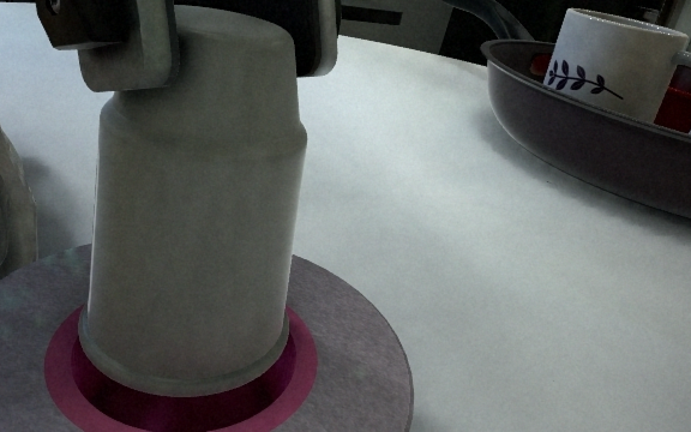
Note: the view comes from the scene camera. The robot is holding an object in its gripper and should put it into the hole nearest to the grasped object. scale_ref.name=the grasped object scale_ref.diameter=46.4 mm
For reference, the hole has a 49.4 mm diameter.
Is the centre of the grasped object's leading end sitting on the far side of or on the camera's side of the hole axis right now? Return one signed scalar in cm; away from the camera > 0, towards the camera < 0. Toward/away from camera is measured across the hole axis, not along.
0.34

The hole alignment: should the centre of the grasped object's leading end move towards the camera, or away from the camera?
Towards

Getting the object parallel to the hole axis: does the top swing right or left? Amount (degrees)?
Left, 1°

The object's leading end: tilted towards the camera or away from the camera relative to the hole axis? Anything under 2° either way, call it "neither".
neither
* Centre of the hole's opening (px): [189, 347]
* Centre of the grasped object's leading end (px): [188, 327]
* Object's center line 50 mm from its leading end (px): [208, 125]
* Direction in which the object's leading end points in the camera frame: [-0.19, 0.89, 0.40]
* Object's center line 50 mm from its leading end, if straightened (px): [205, 125]
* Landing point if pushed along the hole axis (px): [187, 337]
